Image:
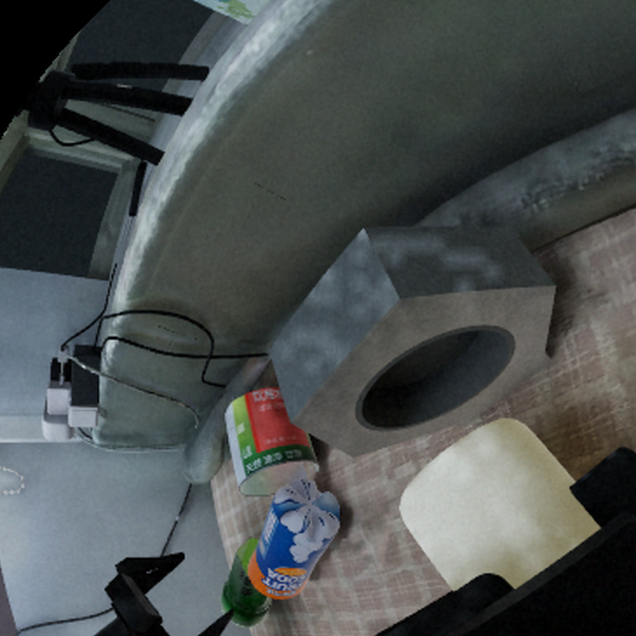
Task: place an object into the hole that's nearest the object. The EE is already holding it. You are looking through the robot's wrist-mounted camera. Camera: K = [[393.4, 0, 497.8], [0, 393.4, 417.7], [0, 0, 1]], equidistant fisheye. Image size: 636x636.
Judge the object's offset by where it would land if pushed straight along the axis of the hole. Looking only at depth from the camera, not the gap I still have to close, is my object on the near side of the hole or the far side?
It's on the far side.
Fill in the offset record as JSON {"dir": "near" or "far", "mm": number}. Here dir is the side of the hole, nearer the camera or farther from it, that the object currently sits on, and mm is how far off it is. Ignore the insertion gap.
{"dir": "far", "mm": 6.4}
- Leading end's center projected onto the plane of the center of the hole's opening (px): (423, 397)
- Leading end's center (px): (456, 462)
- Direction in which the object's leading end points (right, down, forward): [-0.62, -0.75, 0.25]
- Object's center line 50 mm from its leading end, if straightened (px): (507, 557)
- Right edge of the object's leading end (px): (511, 421)
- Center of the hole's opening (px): (438, 384)
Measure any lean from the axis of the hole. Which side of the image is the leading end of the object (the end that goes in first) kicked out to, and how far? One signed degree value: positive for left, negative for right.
10°
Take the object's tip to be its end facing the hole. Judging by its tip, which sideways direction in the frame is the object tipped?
Left
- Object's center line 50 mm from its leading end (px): (523, 547)
